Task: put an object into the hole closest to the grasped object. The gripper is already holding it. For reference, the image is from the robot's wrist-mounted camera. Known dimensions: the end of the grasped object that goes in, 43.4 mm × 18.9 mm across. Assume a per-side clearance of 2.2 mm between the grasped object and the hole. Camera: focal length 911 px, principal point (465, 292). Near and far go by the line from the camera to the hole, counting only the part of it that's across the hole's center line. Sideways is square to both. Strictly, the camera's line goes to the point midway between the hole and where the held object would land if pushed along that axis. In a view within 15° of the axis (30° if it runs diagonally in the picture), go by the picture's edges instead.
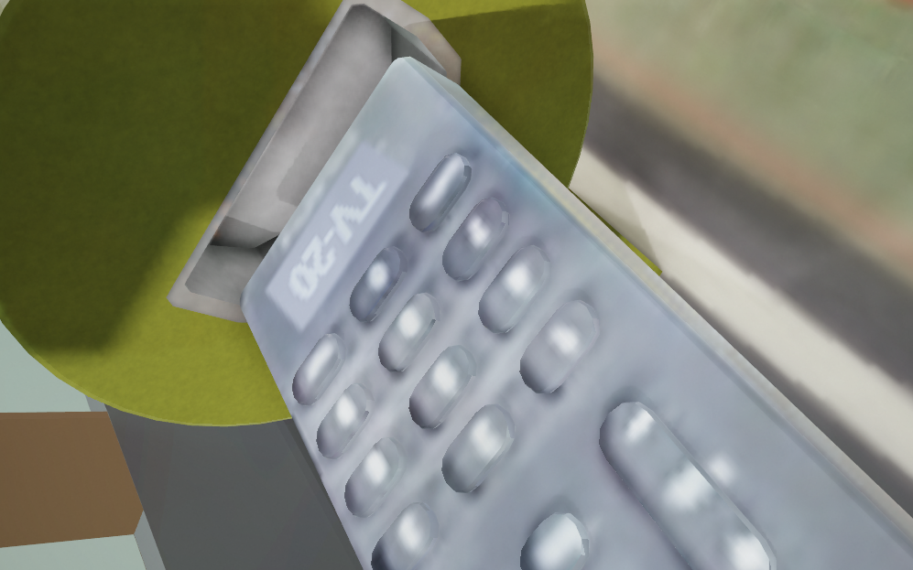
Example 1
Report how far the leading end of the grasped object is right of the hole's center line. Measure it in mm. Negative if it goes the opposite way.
1.6
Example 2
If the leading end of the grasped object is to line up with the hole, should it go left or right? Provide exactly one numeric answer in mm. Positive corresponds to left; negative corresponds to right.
1.6
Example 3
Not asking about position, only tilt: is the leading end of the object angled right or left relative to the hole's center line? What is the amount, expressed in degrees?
Right, 4°
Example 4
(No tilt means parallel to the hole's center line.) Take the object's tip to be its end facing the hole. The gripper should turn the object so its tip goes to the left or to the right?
So the tip goes to the left.
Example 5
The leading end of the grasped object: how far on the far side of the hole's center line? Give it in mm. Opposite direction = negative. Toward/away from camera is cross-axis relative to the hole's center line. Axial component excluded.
2.0
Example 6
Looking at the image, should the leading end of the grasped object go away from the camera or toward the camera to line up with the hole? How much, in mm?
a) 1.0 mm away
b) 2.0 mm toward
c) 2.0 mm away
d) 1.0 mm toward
b
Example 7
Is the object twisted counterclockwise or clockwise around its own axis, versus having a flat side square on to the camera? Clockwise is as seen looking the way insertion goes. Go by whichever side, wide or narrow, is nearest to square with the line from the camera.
Counterclockwise
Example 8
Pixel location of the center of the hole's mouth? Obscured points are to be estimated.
(329, 178)
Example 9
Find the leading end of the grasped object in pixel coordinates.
(365, 203)
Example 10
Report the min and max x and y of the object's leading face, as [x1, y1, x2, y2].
[236, 53, 474, 317]
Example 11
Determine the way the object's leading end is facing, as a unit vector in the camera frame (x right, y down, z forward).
[-0.44, -0.59, 0.67]
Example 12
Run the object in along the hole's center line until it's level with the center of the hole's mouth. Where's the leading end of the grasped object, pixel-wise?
(344, 179)
